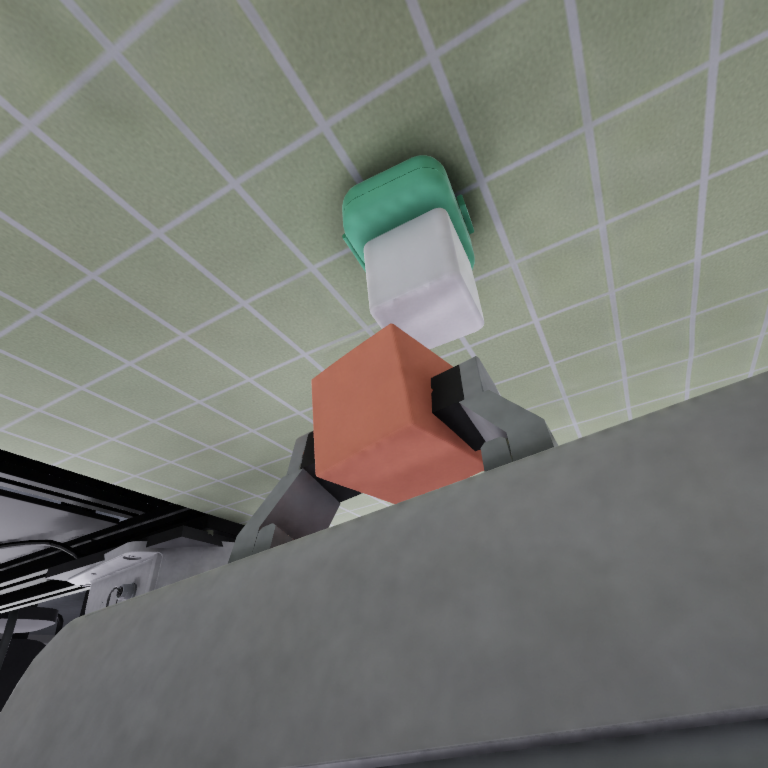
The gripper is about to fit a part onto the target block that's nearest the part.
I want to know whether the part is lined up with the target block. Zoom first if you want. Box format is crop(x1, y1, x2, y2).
crop(200, 210, 570, 580)
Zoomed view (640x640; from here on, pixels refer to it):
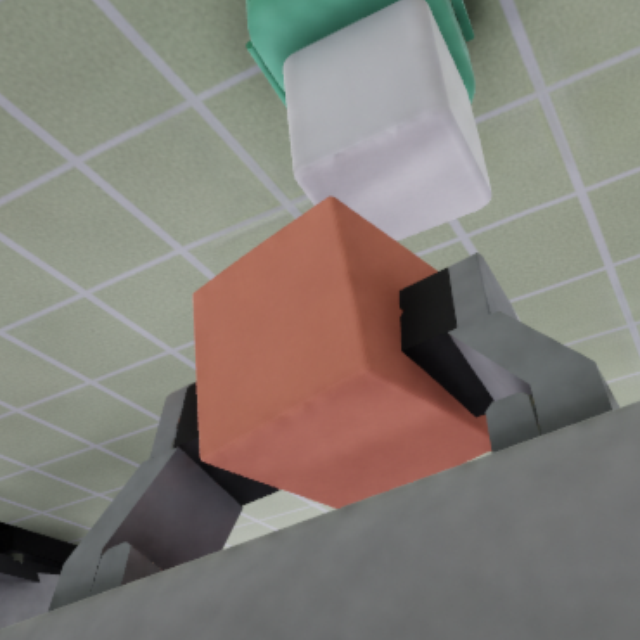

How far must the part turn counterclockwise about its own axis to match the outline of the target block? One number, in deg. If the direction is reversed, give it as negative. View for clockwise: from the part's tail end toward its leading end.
-16

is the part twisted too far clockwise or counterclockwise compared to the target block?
counterclockwise

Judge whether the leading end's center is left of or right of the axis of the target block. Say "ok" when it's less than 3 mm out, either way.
Left

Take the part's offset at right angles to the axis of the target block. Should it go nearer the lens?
No

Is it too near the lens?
Yes

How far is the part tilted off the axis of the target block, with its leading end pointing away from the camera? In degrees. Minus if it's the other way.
4

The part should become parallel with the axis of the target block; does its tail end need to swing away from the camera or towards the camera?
Away

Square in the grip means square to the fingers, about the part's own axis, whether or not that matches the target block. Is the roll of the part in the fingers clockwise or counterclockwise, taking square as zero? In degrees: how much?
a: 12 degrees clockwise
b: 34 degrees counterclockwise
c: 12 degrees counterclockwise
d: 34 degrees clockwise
c
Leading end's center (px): (326, 288)
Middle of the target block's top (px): (394, 191)
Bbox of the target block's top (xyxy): [283, 104, 497, 260]
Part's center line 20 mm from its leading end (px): (339, 380)
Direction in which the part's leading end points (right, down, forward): [-0.10, -0.78, 0.62]
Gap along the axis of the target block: 0.0225 m
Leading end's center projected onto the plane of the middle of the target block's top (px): (315, 196)
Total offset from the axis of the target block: 0.0161 m
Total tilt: 4 degrees
